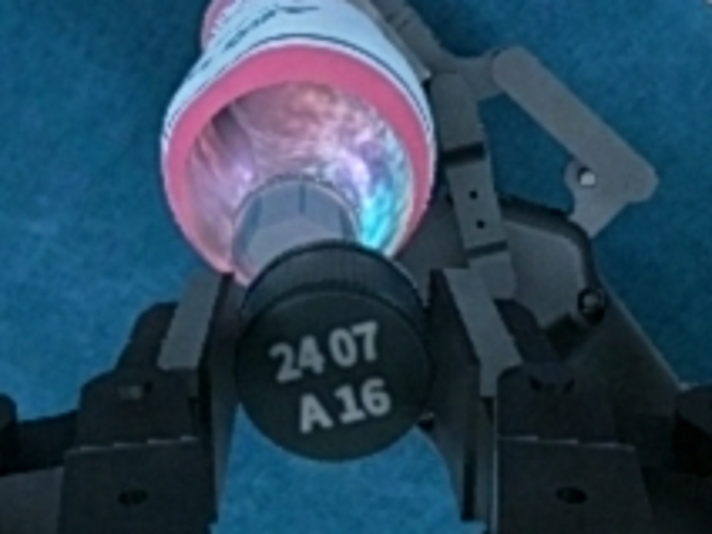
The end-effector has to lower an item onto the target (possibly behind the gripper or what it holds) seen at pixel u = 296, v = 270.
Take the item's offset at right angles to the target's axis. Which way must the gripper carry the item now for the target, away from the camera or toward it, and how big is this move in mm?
Away from the camera, 4.8 mm.

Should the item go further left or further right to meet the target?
left

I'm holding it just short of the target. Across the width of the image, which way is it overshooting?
To the right.

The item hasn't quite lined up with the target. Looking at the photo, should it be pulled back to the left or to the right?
It should be pulled back to the left.

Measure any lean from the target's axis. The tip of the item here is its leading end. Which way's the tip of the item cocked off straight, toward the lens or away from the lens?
Away

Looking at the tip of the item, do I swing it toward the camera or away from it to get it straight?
Toward
